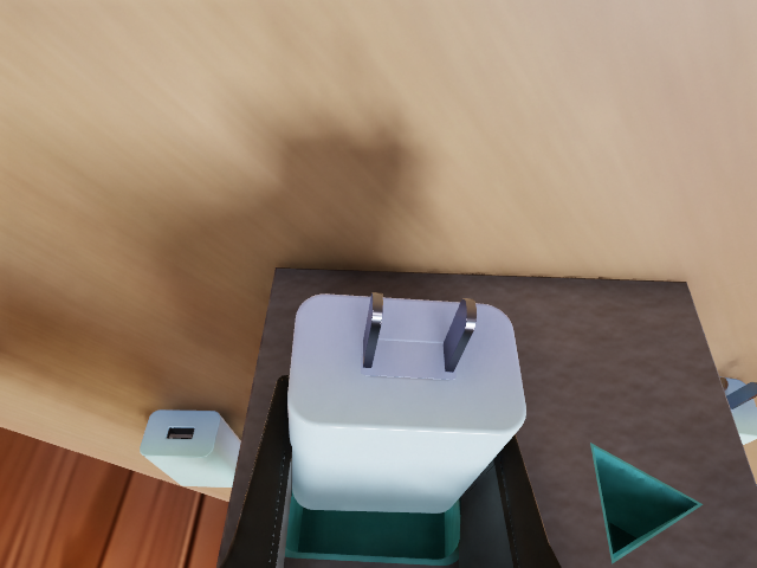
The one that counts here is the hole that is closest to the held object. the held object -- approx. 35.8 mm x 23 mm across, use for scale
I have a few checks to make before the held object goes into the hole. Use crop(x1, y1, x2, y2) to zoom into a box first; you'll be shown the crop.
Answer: crop(260, 208, 620, 568)
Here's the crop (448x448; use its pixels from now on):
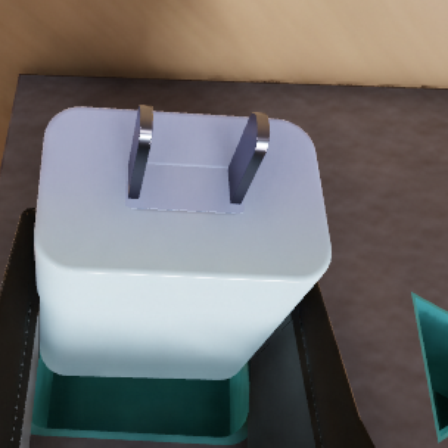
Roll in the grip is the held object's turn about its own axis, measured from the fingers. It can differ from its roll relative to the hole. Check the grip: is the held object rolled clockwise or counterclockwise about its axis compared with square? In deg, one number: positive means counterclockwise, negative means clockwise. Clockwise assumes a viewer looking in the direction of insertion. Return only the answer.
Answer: -1
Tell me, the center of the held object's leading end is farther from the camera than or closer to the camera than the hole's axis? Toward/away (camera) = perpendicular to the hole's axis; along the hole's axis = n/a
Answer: Farther
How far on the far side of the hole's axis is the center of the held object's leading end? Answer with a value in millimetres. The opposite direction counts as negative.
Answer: 3.7
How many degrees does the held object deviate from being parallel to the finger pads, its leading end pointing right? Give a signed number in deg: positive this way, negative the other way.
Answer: 0
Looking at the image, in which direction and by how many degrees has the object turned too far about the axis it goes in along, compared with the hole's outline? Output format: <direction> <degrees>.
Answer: counterclockwise 3
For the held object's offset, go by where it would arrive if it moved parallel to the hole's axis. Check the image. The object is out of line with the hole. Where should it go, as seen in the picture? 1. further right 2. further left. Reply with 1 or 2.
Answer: 2
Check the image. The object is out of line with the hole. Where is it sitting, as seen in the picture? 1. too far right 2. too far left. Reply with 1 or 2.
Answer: 1
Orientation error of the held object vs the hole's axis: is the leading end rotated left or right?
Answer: Left
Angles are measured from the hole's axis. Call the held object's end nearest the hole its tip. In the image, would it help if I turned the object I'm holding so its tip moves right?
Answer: Yes
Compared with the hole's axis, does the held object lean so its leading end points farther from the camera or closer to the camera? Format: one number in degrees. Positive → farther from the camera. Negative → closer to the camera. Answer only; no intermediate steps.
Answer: 1
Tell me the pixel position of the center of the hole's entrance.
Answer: [137, 349]
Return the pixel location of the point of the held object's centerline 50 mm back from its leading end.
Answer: [187, 178]
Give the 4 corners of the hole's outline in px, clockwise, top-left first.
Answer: [38, 270], [245, 279], [250, 439], [15, 426]
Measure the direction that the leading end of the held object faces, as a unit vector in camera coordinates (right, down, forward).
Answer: [-0.11, 0.58, 0.81]
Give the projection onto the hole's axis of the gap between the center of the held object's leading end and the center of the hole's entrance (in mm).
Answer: 10.1 mm
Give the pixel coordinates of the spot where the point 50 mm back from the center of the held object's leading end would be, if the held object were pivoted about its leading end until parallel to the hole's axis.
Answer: [138, 175]
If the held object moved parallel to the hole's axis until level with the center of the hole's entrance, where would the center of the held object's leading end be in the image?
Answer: [144, 328]
